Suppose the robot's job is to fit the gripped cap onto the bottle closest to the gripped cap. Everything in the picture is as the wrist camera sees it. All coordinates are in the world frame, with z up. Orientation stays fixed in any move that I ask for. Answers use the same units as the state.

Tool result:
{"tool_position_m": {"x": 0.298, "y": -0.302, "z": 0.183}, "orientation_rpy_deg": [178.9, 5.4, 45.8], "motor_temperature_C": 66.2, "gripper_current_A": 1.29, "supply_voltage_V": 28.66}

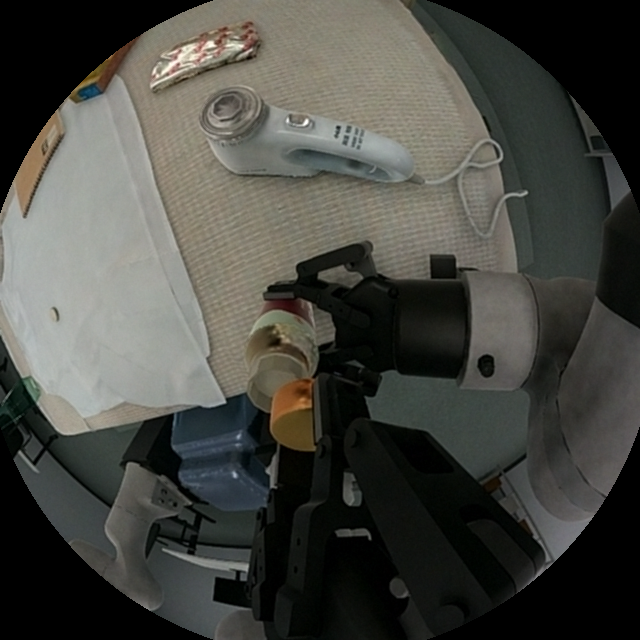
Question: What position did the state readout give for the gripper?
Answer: {"x": 0.298, "y": -0.302, "z": 0.183}
